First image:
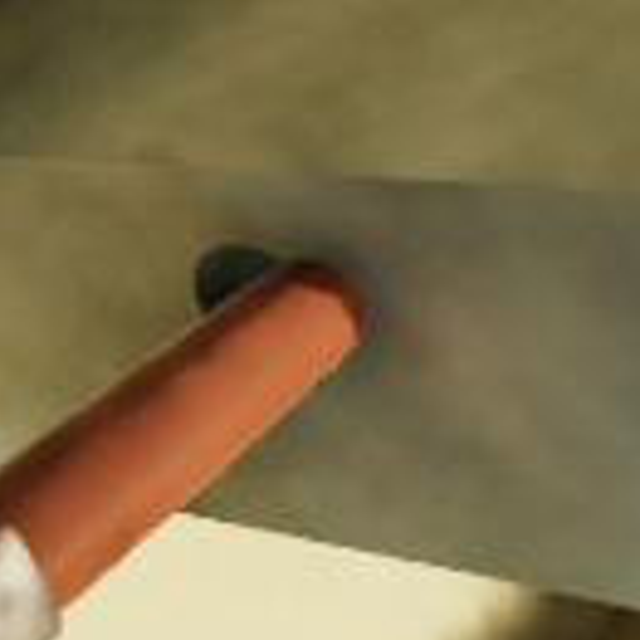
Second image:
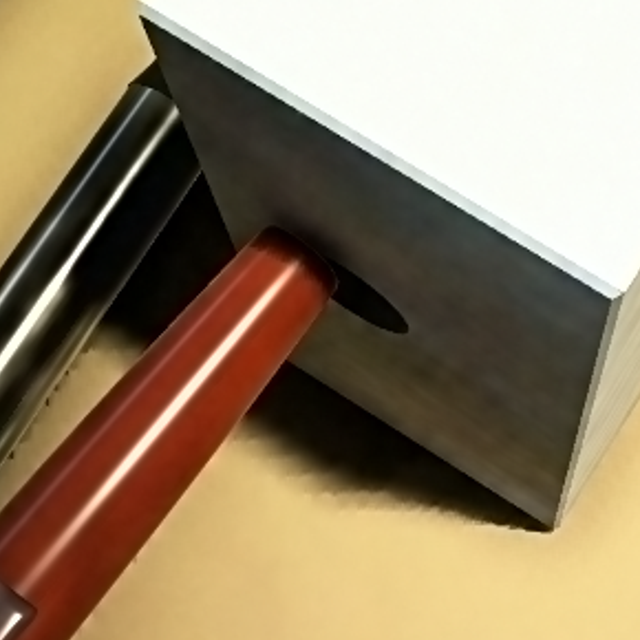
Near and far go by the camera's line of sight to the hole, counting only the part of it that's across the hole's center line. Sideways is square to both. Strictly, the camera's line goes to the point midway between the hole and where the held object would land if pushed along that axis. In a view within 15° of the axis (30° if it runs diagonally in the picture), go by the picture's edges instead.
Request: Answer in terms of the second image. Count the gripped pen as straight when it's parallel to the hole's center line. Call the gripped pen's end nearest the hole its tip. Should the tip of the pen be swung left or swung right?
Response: It should be swung left.

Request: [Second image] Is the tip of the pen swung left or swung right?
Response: It's swung right.

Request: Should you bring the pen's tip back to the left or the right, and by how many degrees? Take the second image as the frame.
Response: The left, 4°

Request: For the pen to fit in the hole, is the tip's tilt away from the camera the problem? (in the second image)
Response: No

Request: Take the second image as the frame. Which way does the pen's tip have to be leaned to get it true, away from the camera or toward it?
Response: Away

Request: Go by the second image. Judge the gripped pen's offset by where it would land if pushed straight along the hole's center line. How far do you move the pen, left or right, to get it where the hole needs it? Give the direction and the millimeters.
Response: 4.6 mm right

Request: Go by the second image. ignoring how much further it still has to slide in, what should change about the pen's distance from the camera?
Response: make it farther

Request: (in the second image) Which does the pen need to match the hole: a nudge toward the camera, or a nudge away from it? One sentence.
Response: It needs a nudge away from the camera.

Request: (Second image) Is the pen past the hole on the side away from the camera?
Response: No
